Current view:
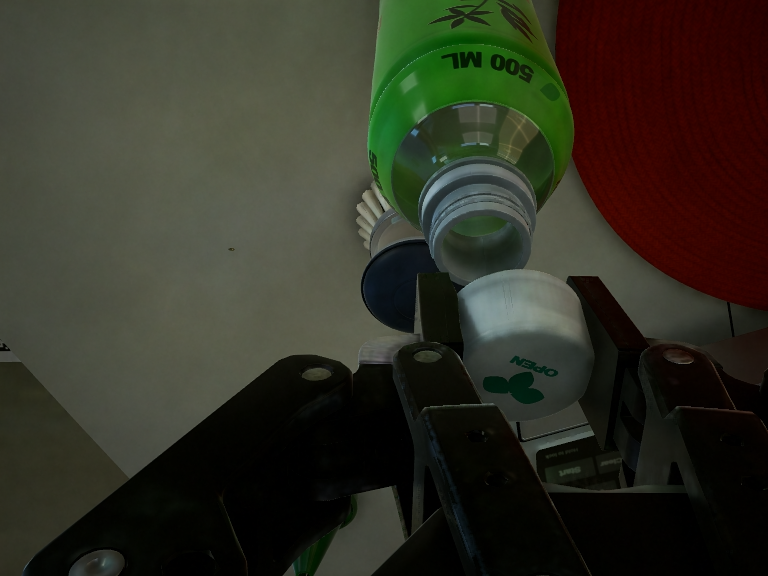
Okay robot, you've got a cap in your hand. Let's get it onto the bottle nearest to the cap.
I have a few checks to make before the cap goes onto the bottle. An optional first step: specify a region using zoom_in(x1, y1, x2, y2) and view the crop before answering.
zoom_in(310, 70, 700, 460)
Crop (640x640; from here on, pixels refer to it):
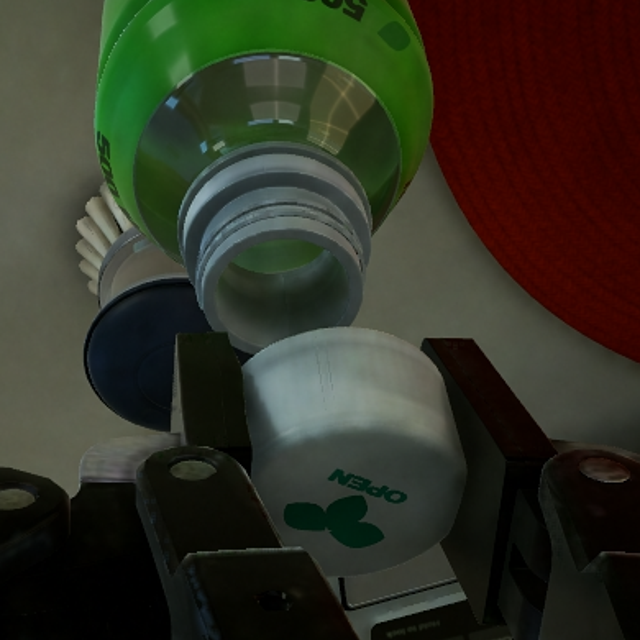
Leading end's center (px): (330, 407)
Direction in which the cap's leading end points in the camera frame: [-0.01, -0.68, 0.73]
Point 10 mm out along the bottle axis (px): (287, 335)
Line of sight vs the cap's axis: 46.0 degrees
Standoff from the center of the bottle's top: 3.52 cm
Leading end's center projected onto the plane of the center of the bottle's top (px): (307, 257)
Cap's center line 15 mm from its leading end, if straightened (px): (342, 487)
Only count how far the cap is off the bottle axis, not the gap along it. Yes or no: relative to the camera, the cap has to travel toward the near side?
No
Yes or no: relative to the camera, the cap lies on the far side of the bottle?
No
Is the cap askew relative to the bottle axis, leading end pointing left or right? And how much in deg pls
Left, 1.3 degrees
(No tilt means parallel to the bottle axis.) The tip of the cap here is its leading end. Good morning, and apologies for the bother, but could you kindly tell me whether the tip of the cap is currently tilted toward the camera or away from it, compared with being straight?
Toward
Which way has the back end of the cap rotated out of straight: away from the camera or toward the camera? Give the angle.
Away from the camera, 4.8°
